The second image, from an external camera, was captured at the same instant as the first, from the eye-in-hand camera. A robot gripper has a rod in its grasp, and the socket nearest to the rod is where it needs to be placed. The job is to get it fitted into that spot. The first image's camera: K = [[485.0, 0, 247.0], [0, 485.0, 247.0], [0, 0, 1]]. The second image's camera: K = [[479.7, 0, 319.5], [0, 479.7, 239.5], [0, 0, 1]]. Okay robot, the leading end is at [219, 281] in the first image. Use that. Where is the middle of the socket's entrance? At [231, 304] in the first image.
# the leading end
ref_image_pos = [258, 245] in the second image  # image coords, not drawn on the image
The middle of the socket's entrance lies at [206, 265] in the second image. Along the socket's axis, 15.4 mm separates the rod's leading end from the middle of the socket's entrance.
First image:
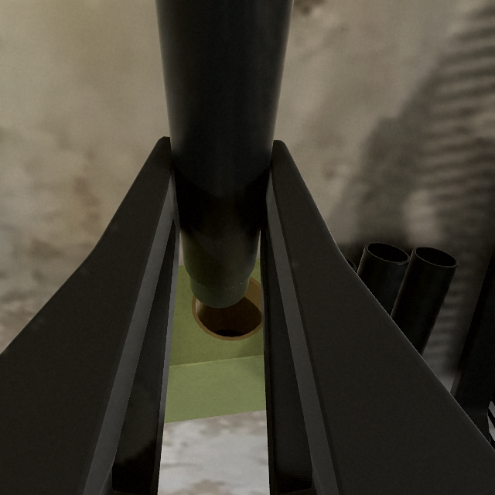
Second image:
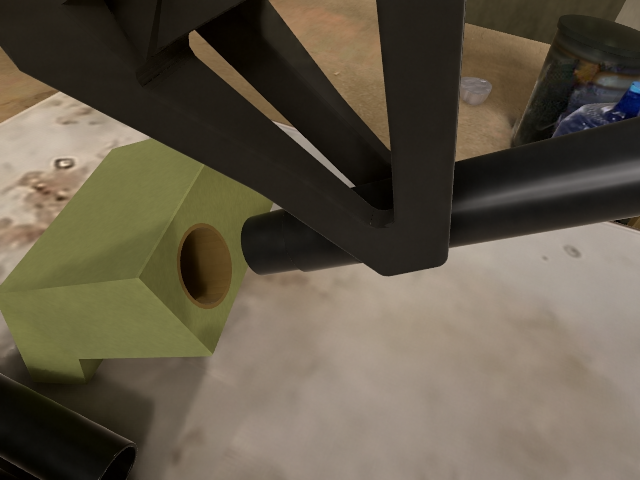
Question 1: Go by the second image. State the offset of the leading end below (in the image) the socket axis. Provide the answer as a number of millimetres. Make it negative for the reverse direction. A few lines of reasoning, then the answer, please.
Leading end at [258, 245], socket at [206, 265]
Gap along the axis ≈ 15.4 mm
Pushed straight in, it lands at [209, 252]
Its miss has a component of 13.0 px toward the top of the picture
Scale that way ≈ 3.77 px/mm
Offset = 13.0 / 3.77 = 3.4 mm
=> -3.4
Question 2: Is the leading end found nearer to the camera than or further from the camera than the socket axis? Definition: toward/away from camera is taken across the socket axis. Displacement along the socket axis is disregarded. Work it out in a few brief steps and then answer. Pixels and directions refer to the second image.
The second image: leading end at [258, 245], socket at [206, 265]
The first image: leading end at [219, 281], socket at [231, 304]
Let g be the gap along the axis, d the offset away from the second image's camera, and s the offset downward in the second image
s ≈ -3.5 mm
In the second image it looks 13.3 mm out along the axis: 0.79 g + 0.61 d + 0.01 s = 13.3
In the first image it looks -3.5 mm across the axis (right is positive): -0.84 d + 0.55 s = -3.5
Solving: g = 15.4 mm, d = 1.9 mm
=> Further
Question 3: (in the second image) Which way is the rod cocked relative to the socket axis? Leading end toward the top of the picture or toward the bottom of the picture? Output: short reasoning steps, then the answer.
Leading end at [258, 245]
50 mm back along its center line: [456, 204]
If it were straight, that would be at [460, 219]
The difference has a component of 14.8 px toward the top of the picture
At about 4.77 px/mm, that's 14.8 / 4.77 = 3.1 mm
Its back end leans asin(3.1 / 50) = 4° that way, so its leading end points toward the bottom of the picture
=> Down
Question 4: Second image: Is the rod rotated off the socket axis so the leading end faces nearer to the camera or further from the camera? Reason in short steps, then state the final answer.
Leading end at [258, 245]
50 mm back along its center line: [456, 204]
If it were straight, that would be at [460, 219]
The difference has a component of 1.3 px nearer to the camera
At about 0.69 px/mm, that's 1.3 / 0.69 = 1.9 mm
Its back end leans asin(1.9 / 50) = 2° that way, so its leading end points further from the camera
=> Further
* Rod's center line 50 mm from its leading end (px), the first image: [221, 149]
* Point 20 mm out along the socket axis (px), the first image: [233, 266]
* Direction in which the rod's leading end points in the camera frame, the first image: [-0.06, 0.52, 0.85]
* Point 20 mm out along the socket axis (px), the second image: [272, 258]
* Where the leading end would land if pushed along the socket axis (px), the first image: [218, 309]
